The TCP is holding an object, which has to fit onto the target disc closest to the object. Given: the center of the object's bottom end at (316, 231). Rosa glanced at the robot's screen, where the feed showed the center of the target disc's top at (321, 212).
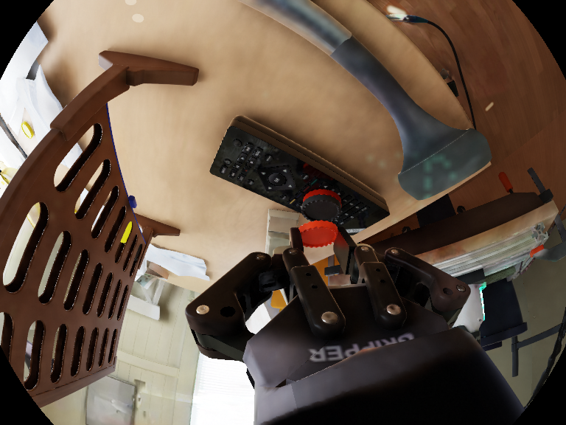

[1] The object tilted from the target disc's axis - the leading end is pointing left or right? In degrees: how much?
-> 7.3° left
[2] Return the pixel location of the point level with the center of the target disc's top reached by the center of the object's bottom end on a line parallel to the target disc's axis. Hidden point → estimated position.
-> (317, 213)
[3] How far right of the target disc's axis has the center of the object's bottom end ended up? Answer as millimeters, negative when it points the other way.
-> -3.2
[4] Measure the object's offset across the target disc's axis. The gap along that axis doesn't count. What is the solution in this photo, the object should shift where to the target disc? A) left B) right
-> B
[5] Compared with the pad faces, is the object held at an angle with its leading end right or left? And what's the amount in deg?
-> Hard to tell from this view: probably between 19.0° left and 9.0° right. I'd look again from closer, or from another side.
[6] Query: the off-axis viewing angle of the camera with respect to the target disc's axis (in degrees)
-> 54.8
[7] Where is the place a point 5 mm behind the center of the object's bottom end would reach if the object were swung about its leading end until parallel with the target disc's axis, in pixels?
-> (316, 237)
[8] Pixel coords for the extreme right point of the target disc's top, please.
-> (341, 213)
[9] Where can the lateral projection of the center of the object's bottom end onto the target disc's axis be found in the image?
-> (321, 231)
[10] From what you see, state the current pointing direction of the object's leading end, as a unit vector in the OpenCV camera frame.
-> [-0.02, -0.81, 0.58]
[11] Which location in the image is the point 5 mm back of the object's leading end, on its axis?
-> (317, 237)
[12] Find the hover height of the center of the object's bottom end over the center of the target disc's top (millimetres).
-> 17.5
